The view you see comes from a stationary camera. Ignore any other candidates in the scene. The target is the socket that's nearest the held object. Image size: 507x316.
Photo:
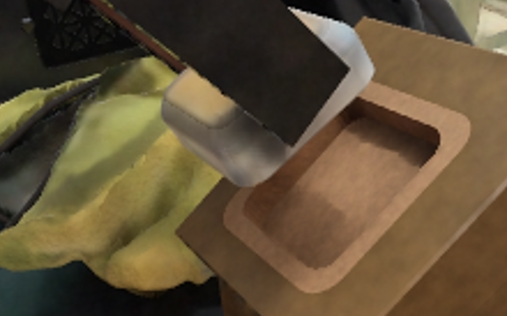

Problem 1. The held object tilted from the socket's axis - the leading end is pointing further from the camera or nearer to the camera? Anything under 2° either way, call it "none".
none

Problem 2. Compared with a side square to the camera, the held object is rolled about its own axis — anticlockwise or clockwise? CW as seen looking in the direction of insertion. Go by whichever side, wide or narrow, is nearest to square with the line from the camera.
anticlockwise

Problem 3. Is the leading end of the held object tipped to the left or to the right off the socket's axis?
left

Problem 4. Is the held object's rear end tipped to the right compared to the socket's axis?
yes

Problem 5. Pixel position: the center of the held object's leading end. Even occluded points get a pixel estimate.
(272, 111)

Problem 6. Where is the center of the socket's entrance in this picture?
(332, 176)

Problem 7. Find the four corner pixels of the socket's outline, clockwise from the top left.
(343, 89), (452, 134), (320, 278), (235, 210)

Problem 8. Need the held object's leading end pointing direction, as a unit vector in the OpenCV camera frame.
[0.57, 0.57, 0.59]

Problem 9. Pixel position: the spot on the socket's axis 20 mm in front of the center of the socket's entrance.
(281, 119)

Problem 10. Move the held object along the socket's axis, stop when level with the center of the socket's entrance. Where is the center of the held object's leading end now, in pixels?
(328, 173)

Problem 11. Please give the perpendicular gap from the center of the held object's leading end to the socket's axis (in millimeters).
1.6 mm
